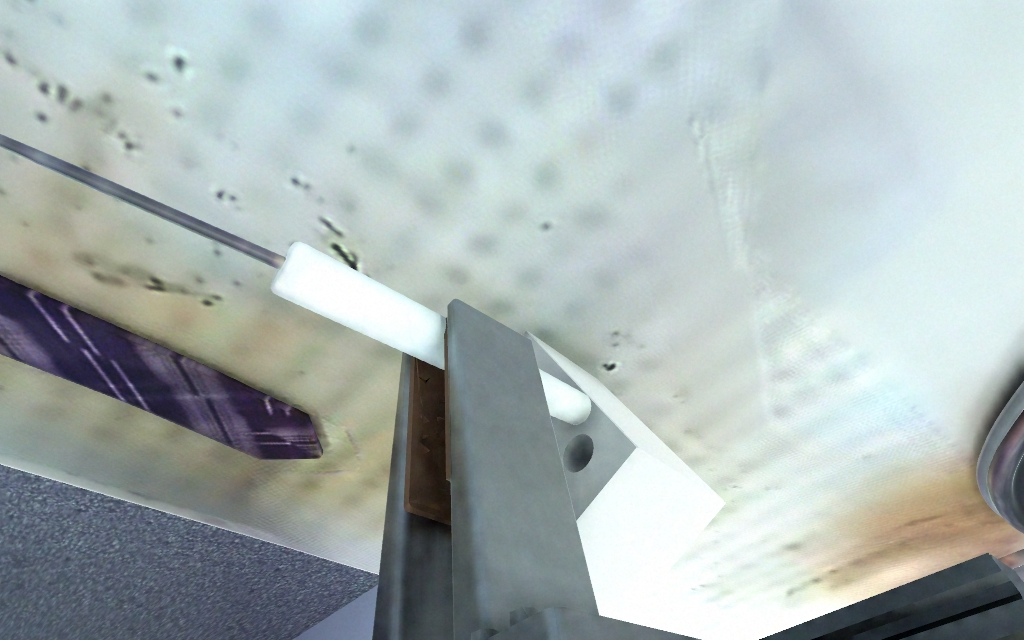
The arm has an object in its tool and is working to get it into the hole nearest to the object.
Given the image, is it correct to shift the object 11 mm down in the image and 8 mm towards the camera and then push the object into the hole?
No. Tilt the object's rear end 5° up in the image, pivoting on its leading end. Then make that move, and slide it straight in.
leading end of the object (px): (581, 410)
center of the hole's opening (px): (578, 453)
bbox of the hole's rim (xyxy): [563, 434, 593, 472]
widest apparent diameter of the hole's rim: 41 px
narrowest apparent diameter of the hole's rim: 27 px
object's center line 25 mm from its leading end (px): (521, 381)
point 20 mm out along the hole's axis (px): (530, 425)
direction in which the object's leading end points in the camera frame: [0.76, 0.42, 0.50]
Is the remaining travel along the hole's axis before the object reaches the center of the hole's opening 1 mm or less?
yes
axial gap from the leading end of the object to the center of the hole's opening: 0 mm
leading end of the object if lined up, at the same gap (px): (577, 452)
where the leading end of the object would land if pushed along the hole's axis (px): (582, 411)
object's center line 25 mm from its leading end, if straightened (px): (524, 374)
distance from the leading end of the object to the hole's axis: 14 mm
